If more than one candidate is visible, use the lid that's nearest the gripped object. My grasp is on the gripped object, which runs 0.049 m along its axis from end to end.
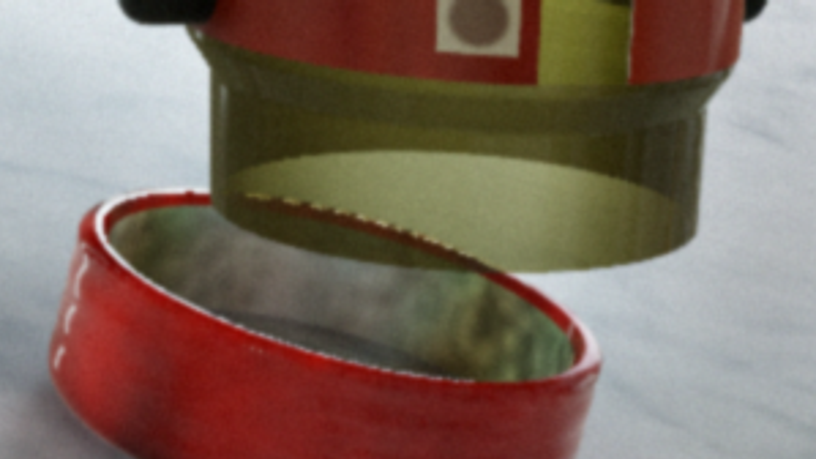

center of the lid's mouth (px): (350, 281)
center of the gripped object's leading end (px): (458, 208)
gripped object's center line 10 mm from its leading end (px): (463, 88)
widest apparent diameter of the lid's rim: 501 px
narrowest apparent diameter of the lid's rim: 142 px
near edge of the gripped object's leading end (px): (445, 271)
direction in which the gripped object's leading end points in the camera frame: [-0.10, 0.92, 0.38]
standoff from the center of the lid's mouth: 8 mm
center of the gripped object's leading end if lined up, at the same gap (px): (373, 192)
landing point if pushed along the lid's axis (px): (434, 295)

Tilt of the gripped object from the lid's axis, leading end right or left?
right

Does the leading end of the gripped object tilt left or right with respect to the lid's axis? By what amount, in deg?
12.4 degrees right

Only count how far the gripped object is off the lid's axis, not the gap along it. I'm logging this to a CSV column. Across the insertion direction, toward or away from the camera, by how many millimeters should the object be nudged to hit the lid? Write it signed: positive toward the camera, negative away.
3

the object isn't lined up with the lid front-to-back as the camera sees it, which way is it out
back, away from the camera
